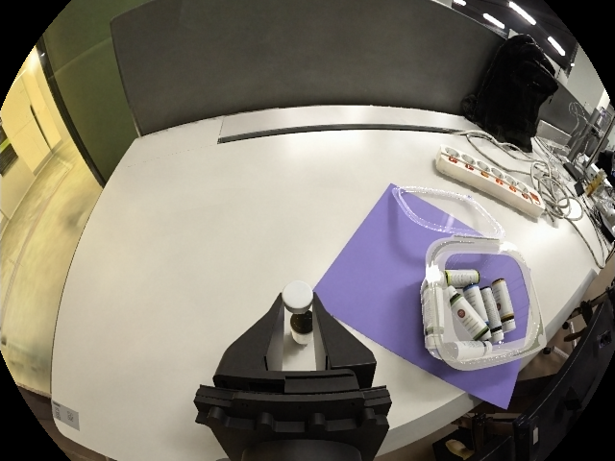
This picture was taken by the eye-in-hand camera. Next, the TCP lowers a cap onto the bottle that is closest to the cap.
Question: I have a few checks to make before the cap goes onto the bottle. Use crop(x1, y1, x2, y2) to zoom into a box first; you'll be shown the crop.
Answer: crop(250, 260, 350, 360)
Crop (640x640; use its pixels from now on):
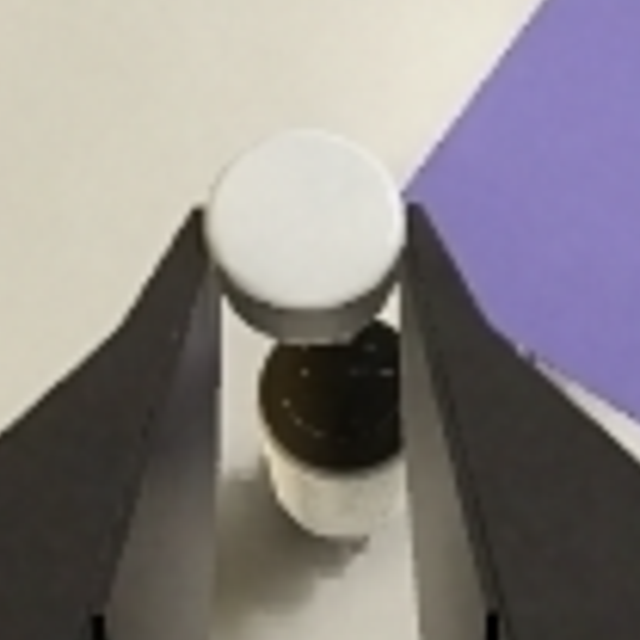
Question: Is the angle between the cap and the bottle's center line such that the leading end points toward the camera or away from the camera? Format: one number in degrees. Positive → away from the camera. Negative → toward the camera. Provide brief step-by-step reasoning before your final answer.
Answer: Leading end at [307, 258]
10 mm back along its center line: [305, 228]
If it were straight, that would be at [305, 227]
The difference has a component of 0.7 px toward the camera
At about 8.58 px/mm, that's 0.7 / 8.58 = 0.1 mm
Its top leans asin(0.1 / 10) = 1° that way, so its leading end points away from the camera
Answer: 1
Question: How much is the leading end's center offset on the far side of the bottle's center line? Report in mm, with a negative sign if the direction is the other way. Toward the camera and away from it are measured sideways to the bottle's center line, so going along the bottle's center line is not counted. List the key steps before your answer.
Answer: Leading end at [307, 258], bottle at [342, 373]
Gap along the axis ≈ 28.3 mm
Pushed straight on, it lands at [312, 330]
Its miss has a component of 43.8 px away from the camera
Scale that way ≈ 7.22 px/mm
Offset = 43.8 / 7.22 = 6.1 mm
Answer: 6.1
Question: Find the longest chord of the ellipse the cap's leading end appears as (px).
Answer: 187
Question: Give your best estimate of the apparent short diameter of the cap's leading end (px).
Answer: 172
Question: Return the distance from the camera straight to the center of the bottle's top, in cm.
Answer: 19.3 cm
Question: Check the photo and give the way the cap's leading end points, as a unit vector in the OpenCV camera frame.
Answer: [-0.01, 0.60, 0.80]
